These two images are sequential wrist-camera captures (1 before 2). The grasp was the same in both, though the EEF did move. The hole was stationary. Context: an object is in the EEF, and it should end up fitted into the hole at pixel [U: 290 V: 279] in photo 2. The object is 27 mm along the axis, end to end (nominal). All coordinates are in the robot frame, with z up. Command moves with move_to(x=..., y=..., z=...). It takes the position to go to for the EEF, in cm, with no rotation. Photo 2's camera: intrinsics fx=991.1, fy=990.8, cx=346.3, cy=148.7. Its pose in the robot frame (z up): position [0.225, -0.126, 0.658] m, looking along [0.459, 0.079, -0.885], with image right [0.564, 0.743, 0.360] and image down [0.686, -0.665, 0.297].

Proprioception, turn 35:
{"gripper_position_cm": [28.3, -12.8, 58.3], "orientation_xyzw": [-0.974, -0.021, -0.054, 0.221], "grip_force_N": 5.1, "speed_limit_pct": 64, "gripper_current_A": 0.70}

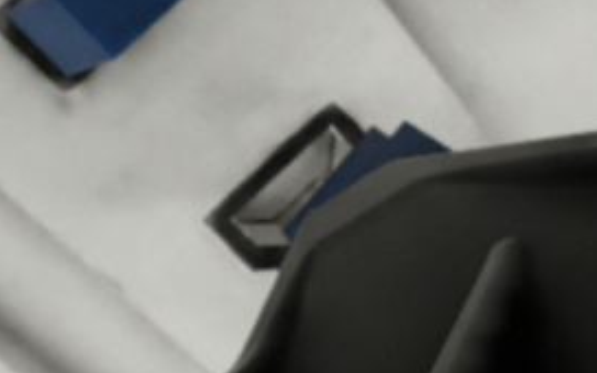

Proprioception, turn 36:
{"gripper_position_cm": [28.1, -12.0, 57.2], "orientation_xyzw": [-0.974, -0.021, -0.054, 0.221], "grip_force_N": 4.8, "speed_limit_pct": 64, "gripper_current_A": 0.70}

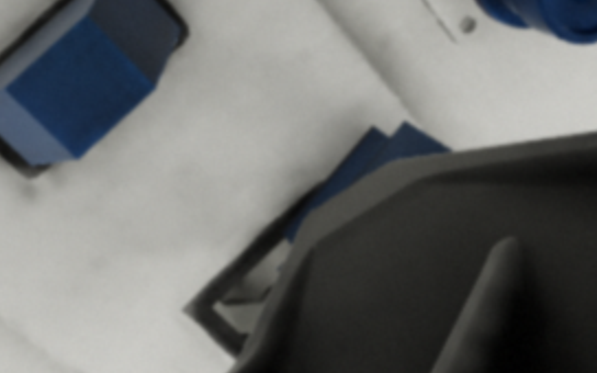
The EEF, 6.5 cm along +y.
move_to(x=28.1, y=-5.5, z=57.2)

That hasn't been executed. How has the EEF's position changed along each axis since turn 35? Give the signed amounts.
[-0.2, 0.8, -1.1]

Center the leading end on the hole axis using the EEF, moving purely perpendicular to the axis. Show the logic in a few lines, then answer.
Now at [28.1, -12.0, 57.2]
Move by [0.4, -1.2, 0.0]
x: 28.1 + 0.4 = 28.5
y: -12.0 - 1.2 = -13.2
z: 57.2 + 0.0 = 57.2
Answer: move_to(x=28.5, y=-13.2, z=57.2)
